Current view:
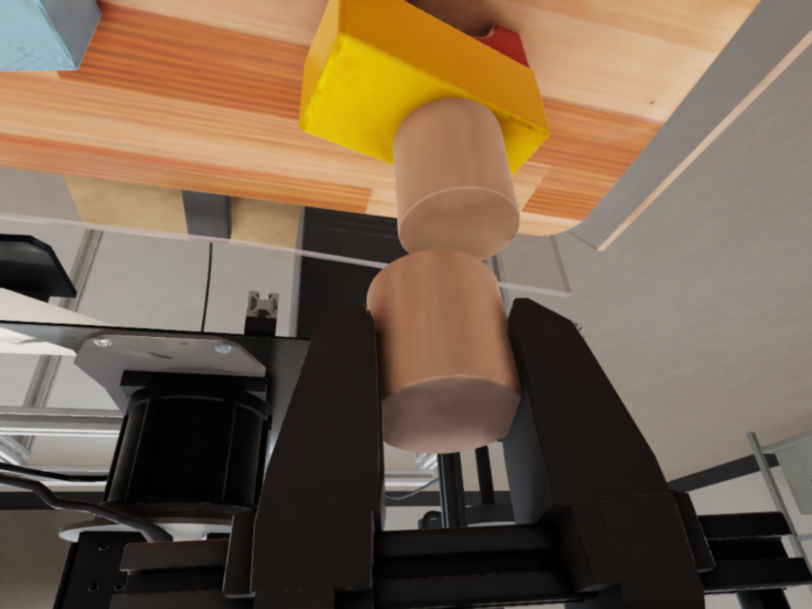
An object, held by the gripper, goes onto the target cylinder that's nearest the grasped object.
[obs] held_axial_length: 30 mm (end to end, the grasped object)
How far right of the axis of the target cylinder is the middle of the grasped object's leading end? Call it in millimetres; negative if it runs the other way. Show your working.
Leading end at (432, 296), target cylinder at (459, 231)
Gap along the axis ≈ 15.8 mm
Pushed straight on, it lands at (427, 240)
Its miss has a component of 32.7 px left
Scale that way ≈ 4.25 px/mm
Offset = 32.7 / 4.25 = 7.7 mm
Answer: -7.7
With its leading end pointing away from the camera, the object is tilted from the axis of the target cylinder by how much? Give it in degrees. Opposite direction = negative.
10
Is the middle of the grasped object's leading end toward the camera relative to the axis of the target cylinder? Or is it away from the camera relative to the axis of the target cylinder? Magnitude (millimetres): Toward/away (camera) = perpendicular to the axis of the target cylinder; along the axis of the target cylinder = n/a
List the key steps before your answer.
Leading end at (432, 296), target cylinder at (459, 231)
Gap along the axis ≈ 15.8 mm
Pushed straight on, it lands at (427, 240)
Its miss has a component of 4.6 px away from the camera
Scale that way ≈ 2.66 px/mm
Offset = 4.6 / 2.66 = 1.7 mm
Answer: away, 1.7 mm
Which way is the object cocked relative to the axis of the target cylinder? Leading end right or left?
left
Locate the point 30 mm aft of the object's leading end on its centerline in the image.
(447, 418)
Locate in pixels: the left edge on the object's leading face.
(368, 305)
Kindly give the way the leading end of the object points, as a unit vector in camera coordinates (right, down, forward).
[-0.06, -0.75, 0.66]
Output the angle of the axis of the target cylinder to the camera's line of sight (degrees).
51°
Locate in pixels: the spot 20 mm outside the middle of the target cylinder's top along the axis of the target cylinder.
(469, 304)
